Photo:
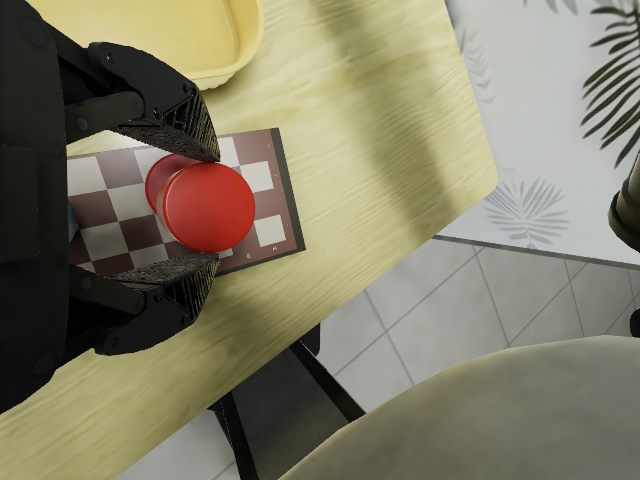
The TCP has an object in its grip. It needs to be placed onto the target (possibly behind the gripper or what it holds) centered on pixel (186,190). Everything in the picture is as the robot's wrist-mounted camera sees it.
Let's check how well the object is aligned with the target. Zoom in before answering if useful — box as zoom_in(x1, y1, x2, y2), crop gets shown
zoom_in(90, 110, 290, 310)
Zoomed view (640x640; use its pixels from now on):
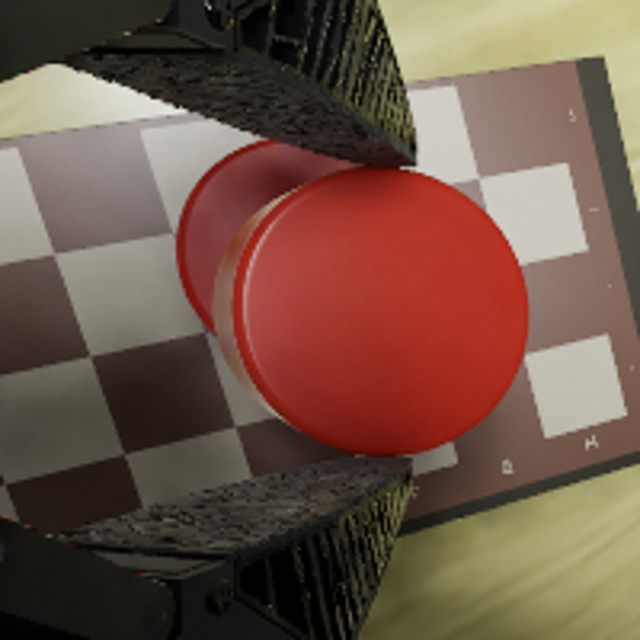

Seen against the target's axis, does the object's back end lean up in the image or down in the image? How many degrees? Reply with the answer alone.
0 deg

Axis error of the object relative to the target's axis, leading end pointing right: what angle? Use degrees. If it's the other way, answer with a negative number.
-8

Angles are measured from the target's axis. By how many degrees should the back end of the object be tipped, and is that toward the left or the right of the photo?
8°, toward the left.

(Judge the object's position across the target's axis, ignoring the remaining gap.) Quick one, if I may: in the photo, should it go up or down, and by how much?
Up, 12.1 mm

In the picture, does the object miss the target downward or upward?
It misses downward in the picture.

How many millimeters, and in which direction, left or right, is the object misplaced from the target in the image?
6.8 mm, right

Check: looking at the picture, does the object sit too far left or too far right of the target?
Too far right
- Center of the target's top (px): [310, 256]
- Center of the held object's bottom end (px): [350, 311]
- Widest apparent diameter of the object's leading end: 263 px
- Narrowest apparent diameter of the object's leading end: 248 px
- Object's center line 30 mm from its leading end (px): [385, 313]

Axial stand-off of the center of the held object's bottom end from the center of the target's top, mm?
Can't tell exactly from nearly end-on: roughly 0 to 23 mm. A side view would settle it.
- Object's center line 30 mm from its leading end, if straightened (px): [363, 315]
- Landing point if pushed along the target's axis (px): [344, 309]
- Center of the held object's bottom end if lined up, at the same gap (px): [313, 254]
